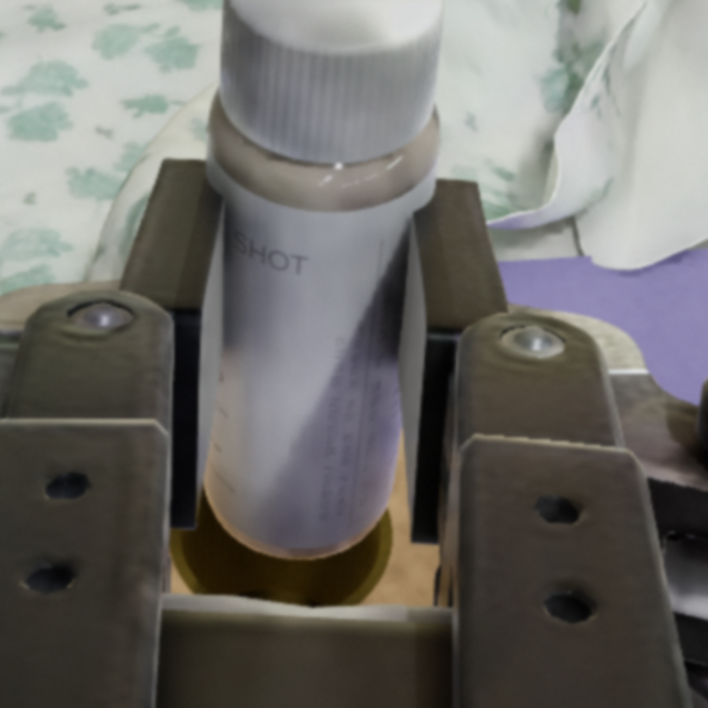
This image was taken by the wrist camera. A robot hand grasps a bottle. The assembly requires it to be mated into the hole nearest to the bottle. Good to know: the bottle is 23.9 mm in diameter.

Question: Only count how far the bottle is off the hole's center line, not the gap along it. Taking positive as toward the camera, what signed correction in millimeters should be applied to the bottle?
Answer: -3 mm
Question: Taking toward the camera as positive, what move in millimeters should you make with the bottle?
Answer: -3 mm
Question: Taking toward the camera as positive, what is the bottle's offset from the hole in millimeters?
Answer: 3 mm
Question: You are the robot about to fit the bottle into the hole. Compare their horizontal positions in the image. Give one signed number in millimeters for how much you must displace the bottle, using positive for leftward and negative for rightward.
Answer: +2 mm
